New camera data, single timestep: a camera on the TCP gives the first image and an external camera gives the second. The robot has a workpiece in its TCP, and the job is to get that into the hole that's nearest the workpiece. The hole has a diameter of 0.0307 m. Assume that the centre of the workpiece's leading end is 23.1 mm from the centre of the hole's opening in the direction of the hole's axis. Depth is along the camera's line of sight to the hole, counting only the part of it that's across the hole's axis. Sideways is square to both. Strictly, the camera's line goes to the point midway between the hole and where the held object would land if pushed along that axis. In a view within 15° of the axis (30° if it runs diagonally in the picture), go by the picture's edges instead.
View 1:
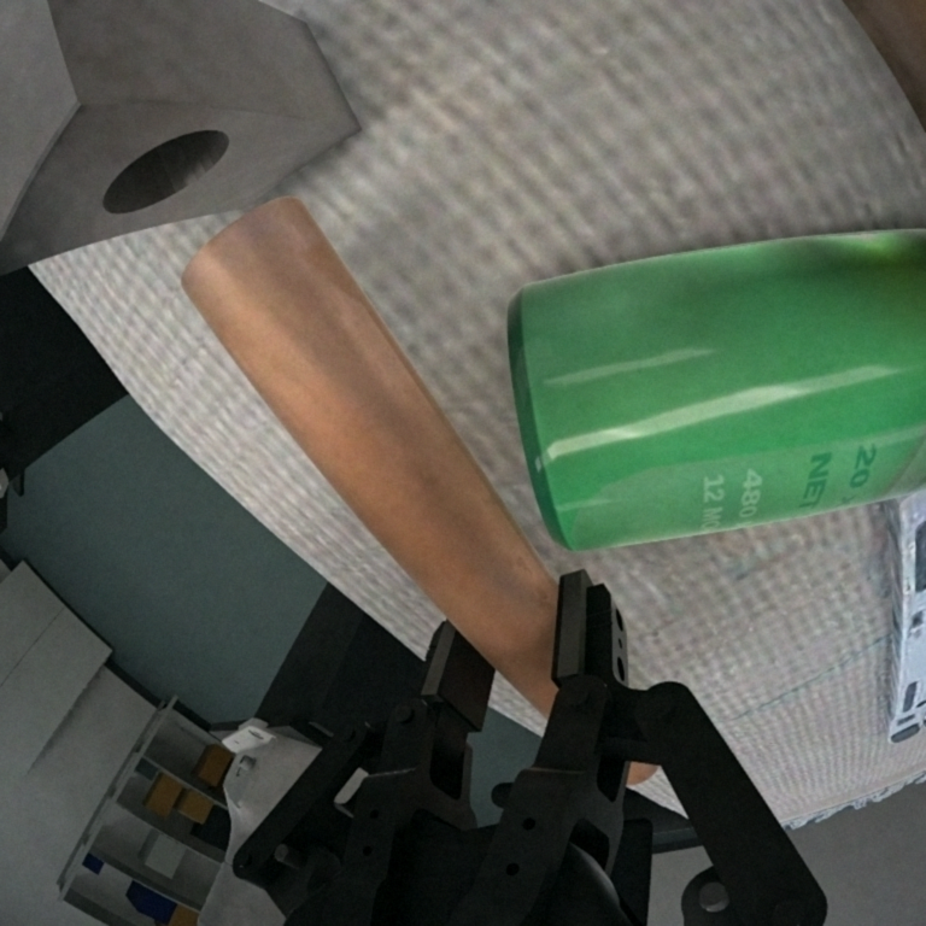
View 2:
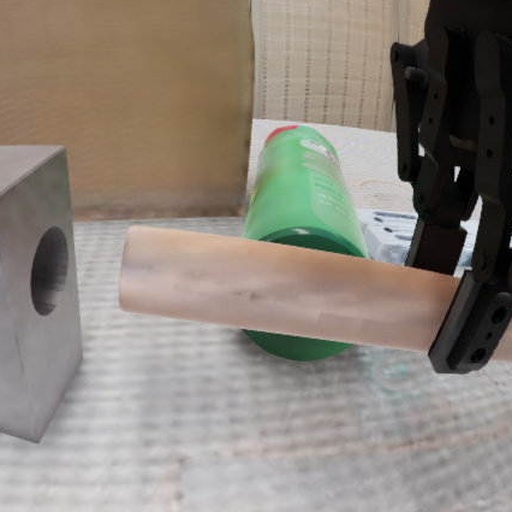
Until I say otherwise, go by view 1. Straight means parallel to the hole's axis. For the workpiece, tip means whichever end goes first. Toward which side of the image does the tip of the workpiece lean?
Left

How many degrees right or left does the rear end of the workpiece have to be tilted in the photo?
7° left.

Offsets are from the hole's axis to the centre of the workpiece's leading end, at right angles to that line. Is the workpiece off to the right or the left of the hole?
It's off to the right.

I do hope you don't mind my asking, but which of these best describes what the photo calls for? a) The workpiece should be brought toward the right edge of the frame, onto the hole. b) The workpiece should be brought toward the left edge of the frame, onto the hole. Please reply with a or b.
b

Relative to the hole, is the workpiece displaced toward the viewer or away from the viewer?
Toward the viewer

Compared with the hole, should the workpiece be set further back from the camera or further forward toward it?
Further back
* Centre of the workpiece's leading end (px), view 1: (237, 237)
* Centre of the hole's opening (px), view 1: (166, 173)
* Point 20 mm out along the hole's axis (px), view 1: (201, 247)
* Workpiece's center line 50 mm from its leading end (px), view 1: (372, 428)
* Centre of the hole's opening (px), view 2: (51, 271)
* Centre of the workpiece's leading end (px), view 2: (124, 267)
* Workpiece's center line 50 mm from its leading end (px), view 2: (270, 287)
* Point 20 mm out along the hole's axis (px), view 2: (108, 279)
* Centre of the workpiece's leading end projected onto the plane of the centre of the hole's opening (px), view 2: (61, 259)
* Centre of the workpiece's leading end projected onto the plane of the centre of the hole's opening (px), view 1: (194, 147)
